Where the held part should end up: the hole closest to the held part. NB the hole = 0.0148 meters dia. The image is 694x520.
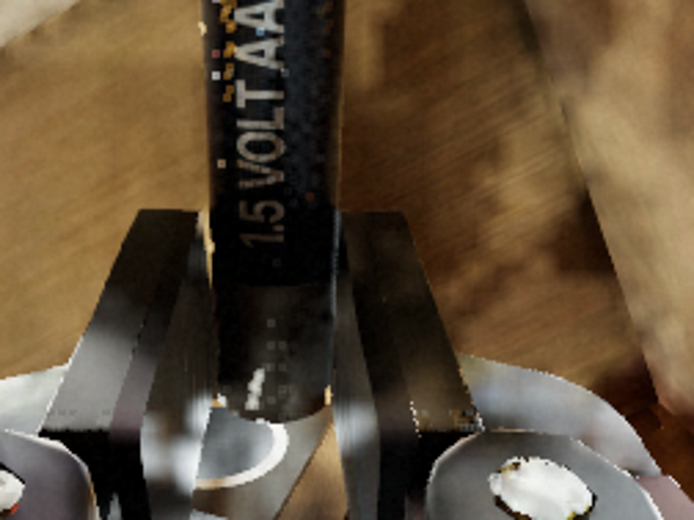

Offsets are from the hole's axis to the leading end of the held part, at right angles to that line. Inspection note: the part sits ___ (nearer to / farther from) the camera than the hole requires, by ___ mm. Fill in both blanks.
Farther from, 4.0 mm
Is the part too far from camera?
Yes
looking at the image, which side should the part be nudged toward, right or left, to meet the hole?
left
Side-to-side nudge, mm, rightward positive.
-7.6 mm
